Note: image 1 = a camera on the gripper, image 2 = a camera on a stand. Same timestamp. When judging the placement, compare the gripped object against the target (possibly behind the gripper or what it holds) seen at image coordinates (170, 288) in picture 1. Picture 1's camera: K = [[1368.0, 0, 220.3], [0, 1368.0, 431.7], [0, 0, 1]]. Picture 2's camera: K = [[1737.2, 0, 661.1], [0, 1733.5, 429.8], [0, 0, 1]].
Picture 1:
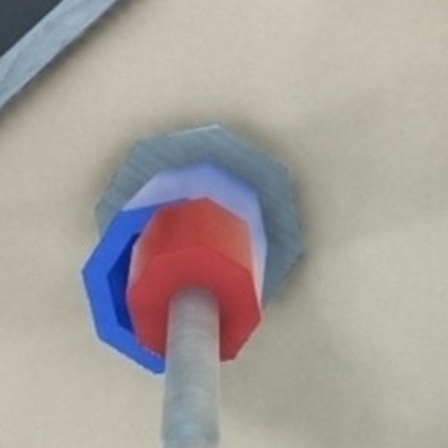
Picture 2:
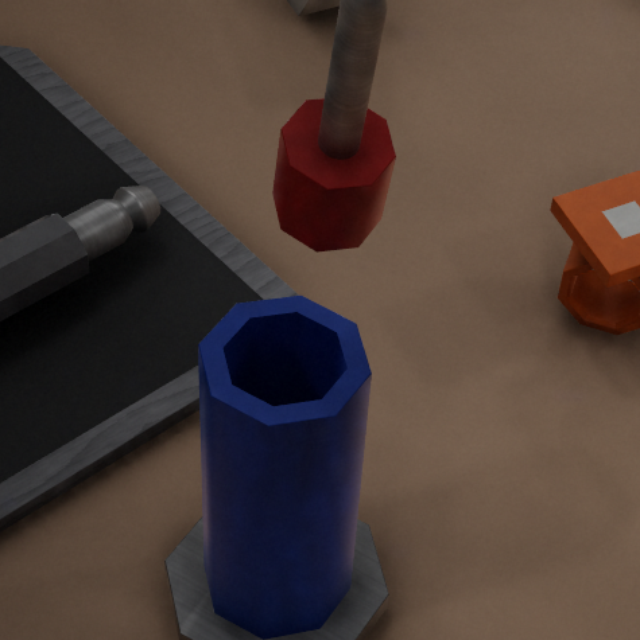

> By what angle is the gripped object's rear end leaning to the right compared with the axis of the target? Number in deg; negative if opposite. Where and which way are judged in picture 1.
+3.0

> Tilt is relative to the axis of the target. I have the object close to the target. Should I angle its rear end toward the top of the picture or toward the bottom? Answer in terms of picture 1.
Top

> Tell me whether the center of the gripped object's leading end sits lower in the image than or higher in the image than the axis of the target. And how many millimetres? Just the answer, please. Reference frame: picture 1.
Higher, 10.4 mm
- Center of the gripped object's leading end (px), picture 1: [195, 256]
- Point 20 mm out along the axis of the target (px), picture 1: [160, 309]
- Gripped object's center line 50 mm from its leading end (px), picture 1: [191, 402]
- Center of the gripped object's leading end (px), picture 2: [327, 207]
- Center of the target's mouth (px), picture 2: [285, 358]
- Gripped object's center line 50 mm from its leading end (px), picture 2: [358, 37]
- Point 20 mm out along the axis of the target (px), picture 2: [287, 288]
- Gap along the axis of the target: 30.5 mm
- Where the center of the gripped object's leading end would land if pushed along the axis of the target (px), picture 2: [320, 317]
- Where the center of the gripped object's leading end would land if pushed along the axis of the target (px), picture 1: [207, 230]

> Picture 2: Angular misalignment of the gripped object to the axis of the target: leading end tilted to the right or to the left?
Left

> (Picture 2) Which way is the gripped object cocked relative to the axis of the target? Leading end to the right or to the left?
Left

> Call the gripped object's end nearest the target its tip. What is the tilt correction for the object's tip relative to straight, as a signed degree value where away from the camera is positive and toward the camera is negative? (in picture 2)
-12.1°

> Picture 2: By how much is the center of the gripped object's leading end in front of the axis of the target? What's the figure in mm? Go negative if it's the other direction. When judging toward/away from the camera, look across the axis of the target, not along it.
-10.6

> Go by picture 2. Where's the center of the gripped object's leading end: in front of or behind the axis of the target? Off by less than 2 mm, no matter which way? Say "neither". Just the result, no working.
Behind

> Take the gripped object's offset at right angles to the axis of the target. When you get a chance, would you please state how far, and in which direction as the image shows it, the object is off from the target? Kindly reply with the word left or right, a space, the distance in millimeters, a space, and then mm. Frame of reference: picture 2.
right 6.2 mm

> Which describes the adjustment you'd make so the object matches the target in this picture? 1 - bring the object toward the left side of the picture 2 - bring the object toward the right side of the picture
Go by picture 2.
1
